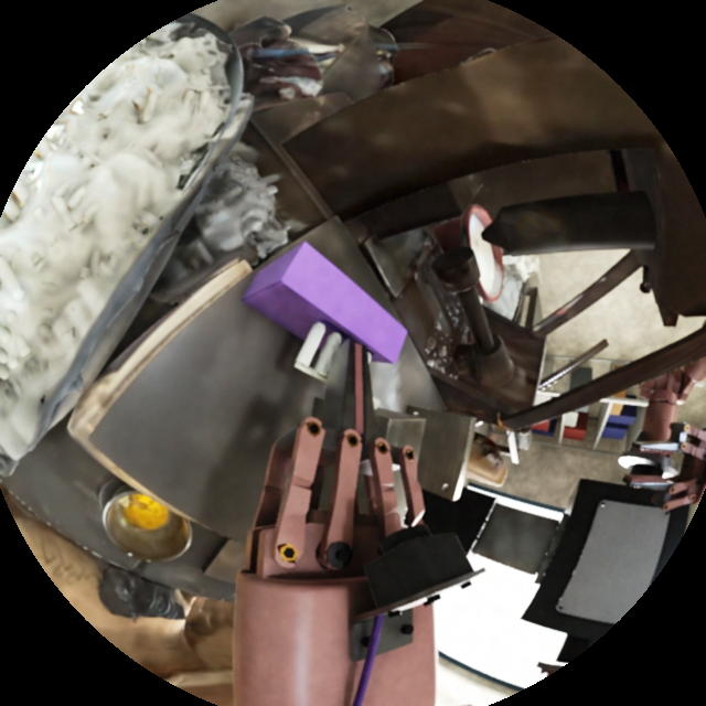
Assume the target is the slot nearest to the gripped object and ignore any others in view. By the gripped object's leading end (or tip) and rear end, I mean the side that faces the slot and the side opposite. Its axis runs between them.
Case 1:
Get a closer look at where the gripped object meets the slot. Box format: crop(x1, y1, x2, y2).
crop(280, 310, 400, 430)
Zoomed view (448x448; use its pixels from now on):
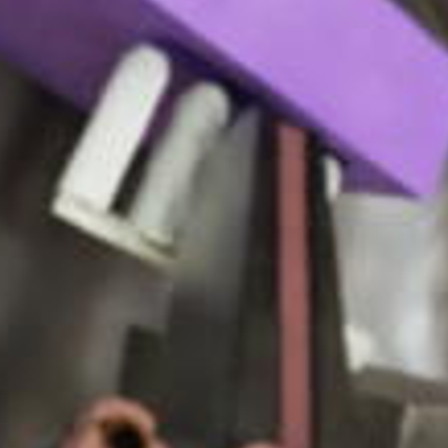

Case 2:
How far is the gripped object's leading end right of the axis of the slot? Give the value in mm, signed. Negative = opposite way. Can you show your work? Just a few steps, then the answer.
Leading end at (240, 109), slot at (254, 105)
Gap along the axis ≈ 0.7 mm
Pushed straight in, it lands at (242, 105)
Its miss has a component of 11.5 px left
Scale that way ≈ 5.64 px/mm
Offset = 11.5 / 5.64 = 2.0 mm
Answer: -2.0

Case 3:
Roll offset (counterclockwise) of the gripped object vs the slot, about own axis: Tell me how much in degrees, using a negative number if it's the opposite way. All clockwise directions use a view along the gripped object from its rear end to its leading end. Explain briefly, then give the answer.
Across its leading end, its midline runs from (133, 43) to (337, 168)
Matched to the slot, that would run from (145, 41) to (323, 168)
So it's rolled about 11° counterclockwise
Answer: 11

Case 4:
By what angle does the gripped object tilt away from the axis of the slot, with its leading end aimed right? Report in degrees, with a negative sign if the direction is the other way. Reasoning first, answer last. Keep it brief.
Leading end at (240, 109)
30 mm back along its center line: (172, 261)
If it were straight, that would be at (173, 262)
The difference has a component of 1.8 px left
At about 5.82 px/mm, that's 1.8 / 5.82 = 0.3 mm
Its rear end leans asin(0.3 / 30) = 1° that way, so its leading end points right
Answer: 1

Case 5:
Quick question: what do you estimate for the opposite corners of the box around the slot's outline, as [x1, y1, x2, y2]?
[146, 32, 351, 168]

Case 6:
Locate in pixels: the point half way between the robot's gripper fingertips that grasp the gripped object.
(255, 165)

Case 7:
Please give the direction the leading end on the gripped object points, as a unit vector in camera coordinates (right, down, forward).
[0.38, -0.89, 0.26]
